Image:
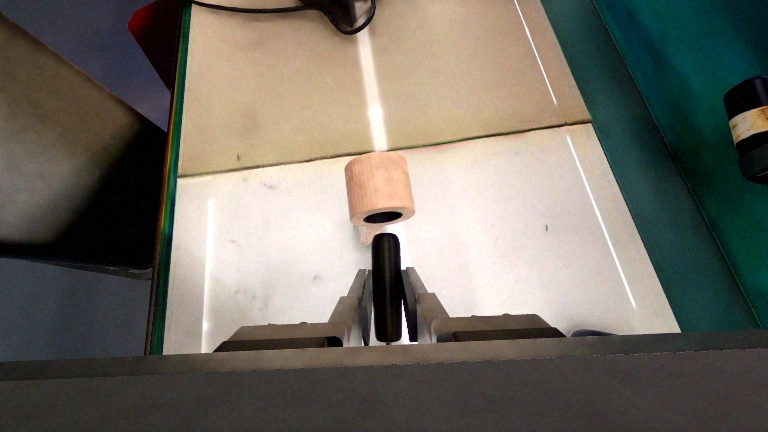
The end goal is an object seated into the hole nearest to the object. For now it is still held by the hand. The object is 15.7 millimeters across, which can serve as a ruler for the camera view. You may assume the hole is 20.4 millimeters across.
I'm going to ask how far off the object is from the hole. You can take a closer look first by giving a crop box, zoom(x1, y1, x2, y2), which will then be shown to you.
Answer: zoom(320, 190, 470, 340)
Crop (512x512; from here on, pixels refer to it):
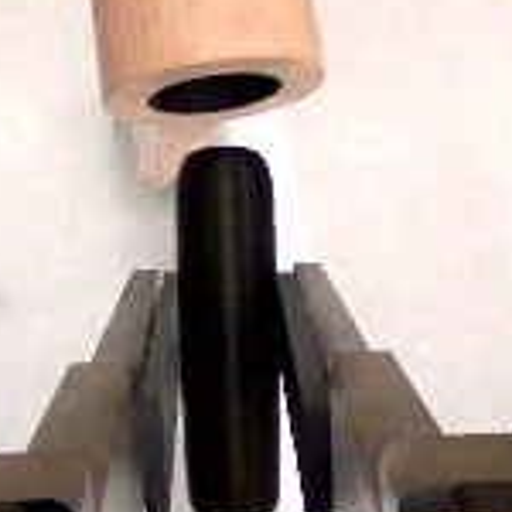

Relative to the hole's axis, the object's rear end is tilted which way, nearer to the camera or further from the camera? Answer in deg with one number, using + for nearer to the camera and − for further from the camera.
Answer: -1

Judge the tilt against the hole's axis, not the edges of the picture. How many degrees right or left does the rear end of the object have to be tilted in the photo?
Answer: 6° right.

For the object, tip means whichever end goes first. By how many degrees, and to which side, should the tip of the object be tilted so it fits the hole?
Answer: 6° to the left

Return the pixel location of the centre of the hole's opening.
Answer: (215,95)

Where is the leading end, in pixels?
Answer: (223,151)

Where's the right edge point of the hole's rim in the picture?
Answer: (278,85)

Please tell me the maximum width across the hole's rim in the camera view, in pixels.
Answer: 128

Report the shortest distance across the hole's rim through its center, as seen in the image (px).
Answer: 35

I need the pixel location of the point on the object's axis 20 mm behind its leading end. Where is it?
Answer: (227,279)

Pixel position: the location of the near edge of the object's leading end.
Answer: (221,142)

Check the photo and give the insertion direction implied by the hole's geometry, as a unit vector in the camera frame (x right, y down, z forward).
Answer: [-0.14, -0.95, 0.28]

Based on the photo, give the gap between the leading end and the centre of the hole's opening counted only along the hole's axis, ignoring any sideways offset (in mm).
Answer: 9

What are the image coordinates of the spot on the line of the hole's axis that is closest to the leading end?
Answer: (223,151)

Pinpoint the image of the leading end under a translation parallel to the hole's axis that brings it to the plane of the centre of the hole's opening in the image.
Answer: (214,94)
